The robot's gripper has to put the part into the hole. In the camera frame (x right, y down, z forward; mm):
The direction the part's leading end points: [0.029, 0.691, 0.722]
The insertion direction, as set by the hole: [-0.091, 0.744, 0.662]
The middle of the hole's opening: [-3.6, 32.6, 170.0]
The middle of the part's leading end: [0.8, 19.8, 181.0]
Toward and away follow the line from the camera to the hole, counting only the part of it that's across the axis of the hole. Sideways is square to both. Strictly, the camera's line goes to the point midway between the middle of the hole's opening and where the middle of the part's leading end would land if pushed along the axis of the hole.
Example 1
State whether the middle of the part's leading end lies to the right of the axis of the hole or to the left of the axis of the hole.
Right

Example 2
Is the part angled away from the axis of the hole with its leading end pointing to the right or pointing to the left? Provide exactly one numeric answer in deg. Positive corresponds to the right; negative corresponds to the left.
6

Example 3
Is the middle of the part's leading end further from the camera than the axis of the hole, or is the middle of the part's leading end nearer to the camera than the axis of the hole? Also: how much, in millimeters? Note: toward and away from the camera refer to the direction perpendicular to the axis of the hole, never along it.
Further, 17.1 mm

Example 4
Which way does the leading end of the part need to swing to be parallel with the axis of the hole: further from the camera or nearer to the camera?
Nearer
